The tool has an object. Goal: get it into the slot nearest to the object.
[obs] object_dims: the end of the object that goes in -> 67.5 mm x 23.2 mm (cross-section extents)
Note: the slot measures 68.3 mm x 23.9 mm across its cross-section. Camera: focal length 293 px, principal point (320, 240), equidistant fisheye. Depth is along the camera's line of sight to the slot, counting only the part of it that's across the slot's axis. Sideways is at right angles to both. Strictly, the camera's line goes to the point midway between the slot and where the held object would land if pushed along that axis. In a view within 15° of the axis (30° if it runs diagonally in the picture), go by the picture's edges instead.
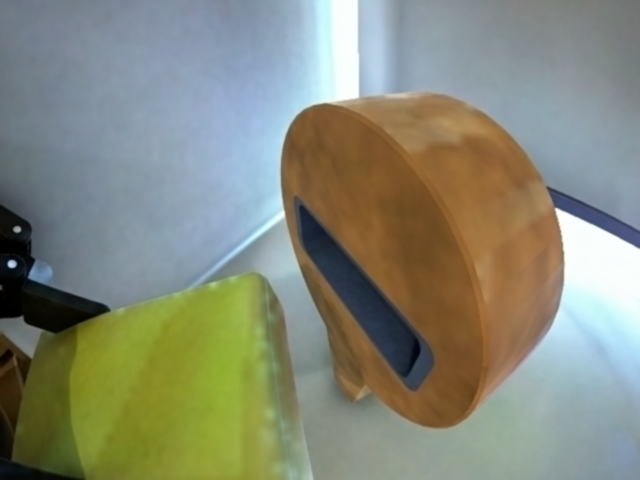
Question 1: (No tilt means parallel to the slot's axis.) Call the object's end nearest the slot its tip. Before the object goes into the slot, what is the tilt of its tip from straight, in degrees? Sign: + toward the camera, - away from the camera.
+17°
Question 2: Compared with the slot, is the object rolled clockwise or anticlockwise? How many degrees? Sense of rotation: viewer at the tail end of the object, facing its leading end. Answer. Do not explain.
Anticlockwise, 1 degree
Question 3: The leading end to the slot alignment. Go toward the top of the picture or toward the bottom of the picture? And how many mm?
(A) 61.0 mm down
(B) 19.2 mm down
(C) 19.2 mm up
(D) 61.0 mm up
C
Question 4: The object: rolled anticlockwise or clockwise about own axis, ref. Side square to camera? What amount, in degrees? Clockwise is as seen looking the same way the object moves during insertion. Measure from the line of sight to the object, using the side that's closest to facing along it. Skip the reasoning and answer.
Anticlockwise, 21 degrees
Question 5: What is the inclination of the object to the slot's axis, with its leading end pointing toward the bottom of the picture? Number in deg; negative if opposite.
10
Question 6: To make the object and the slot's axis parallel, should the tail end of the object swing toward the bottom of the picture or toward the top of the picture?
Down
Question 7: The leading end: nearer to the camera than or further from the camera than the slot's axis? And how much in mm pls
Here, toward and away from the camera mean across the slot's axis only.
Nearer, 10.6 mm
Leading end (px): (288, 384)
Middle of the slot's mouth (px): (346, 282)
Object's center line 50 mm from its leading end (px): (138, 405)
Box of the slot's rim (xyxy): [298, 200, 424, 382]
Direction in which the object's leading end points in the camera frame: [0.96, -0.29, 0.00]
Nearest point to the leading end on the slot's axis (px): (257, 321)
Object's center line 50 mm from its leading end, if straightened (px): (122, 443)
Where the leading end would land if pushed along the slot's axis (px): (387, 333)
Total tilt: 20 degrees
